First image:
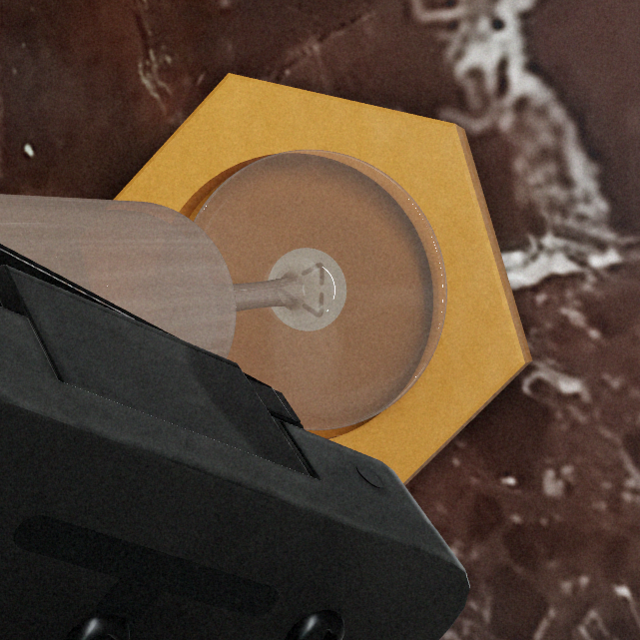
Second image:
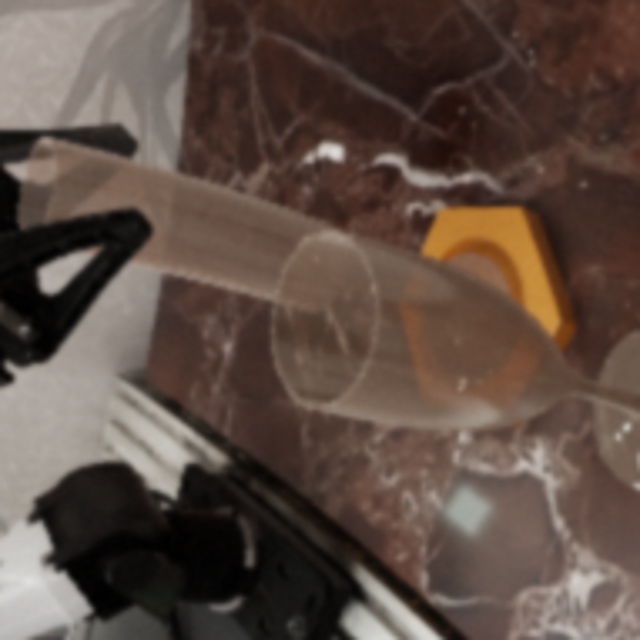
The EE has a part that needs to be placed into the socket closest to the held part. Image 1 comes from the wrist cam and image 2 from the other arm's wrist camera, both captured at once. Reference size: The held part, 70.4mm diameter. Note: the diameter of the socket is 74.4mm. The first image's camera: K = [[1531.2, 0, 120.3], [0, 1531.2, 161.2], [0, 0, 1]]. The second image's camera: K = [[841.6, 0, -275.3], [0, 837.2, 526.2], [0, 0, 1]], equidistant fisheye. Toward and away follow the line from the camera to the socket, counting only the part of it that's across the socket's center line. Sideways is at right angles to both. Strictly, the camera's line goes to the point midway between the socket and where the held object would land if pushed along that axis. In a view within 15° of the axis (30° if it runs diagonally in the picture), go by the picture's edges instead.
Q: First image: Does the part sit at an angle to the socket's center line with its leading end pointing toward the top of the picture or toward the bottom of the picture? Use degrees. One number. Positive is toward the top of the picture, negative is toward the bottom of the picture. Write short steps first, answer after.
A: Leading end at x=308, y=289
50 mm back along its center line: x=237, y=297
If it were straight, that would be at x=251, y=289
The difference has a component of 7.9 px toward the bottom of the picture
At about 4.51 px/mm, that's 7.9 / 4.51 = 1.8 mm
Its rear end leans asin(1.8 / 50) = 2° that way, so its leading end points toward the top of the picture
Answer: 2

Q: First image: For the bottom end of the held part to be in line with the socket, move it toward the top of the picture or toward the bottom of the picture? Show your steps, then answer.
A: Leading end at x=308, y=289, socket at x=288, y=297
Gap along the axis ≈ 5.5 mm
Pushed straight in, it lands at x=314, y=289
Its miss has a component of 8.2 px toward the top of the picture
Scale that way ≈ 3.92 px/mm
Offset = 8.2 / 3.92 = 2.1 mm
Answer: Down

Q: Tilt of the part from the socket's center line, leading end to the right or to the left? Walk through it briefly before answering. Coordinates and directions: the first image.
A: Leading end at x=308, y=289
50 mm back along its center line: x=237, y=297
If it were straight, that would be at x=251, y=289
The difference has a component of 13.8 px to the left
At about 4.31 px/mm, that's 13.8 / 4.31 = 3.2 mm
Its rear end leans asin(3.2 / 50) = 4° that way, so its leading end points to the right
Answer: Right

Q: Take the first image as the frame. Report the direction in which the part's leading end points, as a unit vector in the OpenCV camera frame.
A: [0.43, 0.04, 0.90]

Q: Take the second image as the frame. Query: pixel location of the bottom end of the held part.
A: x=464, y=321

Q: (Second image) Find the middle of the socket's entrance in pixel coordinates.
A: x=472, y=309

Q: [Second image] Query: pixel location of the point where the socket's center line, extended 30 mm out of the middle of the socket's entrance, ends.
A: x=435, y=298

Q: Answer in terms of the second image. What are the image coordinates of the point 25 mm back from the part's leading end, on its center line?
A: x=434, y=309

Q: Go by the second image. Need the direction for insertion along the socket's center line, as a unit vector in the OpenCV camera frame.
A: [1.00, 0.05, -0.01]

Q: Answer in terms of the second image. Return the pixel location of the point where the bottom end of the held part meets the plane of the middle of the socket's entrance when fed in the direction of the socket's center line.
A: x=471, y=323

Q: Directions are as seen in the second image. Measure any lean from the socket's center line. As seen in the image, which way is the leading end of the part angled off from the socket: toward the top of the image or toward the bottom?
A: bottom

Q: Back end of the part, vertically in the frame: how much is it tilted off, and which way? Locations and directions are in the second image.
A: 4°, up
